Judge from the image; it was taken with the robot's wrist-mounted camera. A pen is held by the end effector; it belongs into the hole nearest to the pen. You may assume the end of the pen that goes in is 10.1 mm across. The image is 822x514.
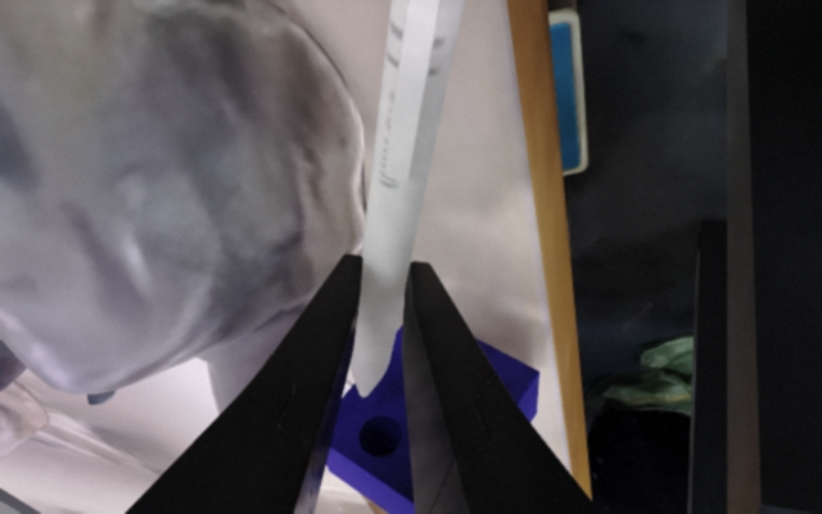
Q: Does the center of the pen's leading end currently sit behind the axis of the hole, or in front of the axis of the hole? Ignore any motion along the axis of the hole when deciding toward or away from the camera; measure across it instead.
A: Behind
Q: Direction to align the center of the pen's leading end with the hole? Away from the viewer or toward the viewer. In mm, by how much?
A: 8 mm toward
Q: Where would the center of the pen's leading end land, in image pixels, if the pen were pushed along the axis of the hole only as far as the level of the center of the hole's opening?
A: (367, 411)
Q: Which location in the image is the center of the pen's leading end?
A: (363, 397)
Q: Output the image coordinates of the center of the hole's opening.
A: (380, 435)
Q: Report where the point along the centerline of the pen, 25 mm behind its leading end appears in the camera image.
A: (370, 351)
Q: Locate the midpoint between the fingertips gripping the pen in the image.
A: (390, 268)
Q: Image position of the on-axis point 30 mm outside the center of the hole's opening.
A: (362, 381)
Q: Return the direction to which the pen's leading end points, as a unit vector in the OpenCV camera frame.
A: [-0.13, 0.62, 0.78]
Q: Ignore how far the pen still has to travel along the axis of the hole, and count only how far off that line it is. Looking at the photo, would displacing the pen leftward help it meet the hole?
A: No
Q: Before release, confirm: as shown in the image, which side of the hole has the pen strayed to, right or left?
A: Left
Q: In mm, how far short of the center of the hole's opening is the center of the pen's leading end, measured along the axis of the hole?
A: 8 mm
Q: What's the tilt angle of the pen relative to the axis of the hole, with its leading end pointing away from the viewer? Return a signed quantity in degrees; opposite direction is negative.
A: 6
